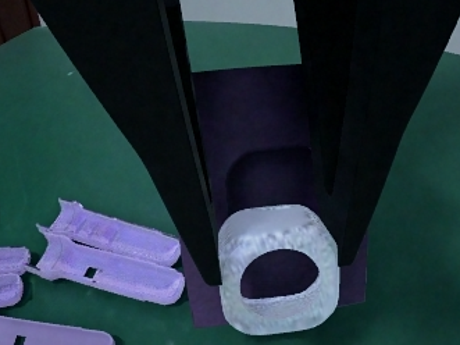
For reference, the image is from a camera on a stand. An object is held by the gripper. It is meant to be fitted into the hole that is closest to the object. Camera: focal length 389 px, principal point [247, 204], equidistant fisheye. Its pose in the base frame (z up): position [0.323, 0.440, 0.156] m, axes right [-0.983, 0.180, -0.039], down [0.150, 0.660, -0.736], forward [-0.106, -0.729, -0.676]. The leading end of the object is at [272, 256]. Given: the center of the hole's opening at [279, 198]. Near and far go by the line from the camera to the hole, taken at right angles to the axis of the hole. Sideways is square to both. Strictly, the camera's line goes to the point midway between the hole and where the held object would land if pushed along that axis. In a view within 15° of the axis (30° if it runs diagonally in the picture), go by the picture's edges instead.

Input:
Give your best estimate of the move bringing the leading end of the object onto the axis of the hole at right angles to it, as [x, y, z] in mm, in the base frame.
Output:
[-5.8, -4.0, 8.8]

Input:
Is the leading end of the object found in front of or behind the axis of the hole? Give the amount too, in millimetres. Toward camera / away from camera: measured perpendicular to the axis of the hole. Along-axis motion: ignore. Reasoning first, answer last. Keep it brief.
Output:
Leading end at [272, 256], hole at [279, 198]
Gap along the axis ≈ 15.3 mm
Pushed straight in, it lands at [262, 233]
Its miss has a component of 22.2 px away from the viewer
Scale that way ≈ 3.31 px/mm
Offset = 22.2 / 3.31 = 6.7 mm
So: Behind, 6.7 mm

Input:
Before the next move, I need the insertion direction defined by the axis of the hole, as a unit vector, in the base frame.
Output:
[-0.02, -0.91, -0.42]

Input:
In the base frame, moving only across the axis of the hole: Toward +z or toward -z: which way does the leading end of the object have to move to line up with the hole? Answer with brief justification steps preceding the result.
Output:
Move to the right ≈ 9.0 mm, along [-0.92, -0.14, 0.36]
Move away from the viewer ≈ -6.7 mm, along [-0.38, 0.39, -0.83]
z: 9.0 × 0.36 + -6.7 × -0.83 = 8.8 mm
So: +z
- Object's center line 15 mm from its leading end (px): [281, 286]
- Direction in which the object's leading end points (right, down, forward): [-0.06, -0.31, 0.95]
